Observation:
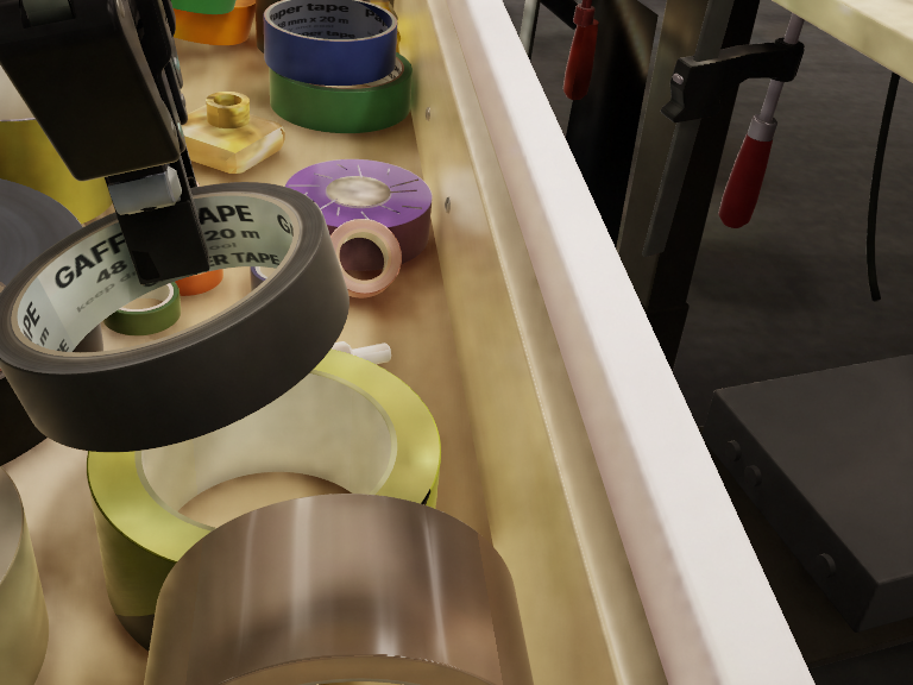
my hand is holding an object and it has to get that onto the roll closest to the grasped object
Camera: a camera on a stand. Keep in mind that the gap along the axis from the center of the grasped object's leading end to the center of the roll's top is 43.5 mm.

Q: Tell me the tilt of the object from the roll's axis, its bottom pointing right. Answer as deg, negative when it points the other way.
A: +16
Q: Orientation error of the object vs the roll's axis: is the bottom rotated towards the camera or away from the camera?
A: Towards
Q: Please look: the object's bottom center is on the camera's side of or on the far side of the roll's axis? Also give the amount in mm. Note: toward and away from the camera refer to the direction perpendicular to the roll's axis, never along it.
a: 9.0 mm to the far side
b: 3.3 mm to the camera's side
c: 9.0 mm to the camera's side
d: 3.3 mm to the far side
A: b
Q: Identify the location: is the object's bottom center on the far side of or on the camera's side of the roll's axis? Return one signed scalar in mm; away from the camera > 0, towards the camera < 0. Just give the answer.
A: -3.3
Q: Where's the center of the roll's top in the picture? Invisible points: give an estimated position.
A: (269,442)
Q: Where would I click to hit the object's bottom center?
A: (190,340)
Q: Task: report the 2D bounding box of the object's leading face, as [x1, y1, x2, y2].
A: [28, 251, 349, 453]
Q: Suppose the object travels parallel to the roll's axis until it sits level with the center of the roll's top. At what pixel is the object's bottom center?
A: (201,455)
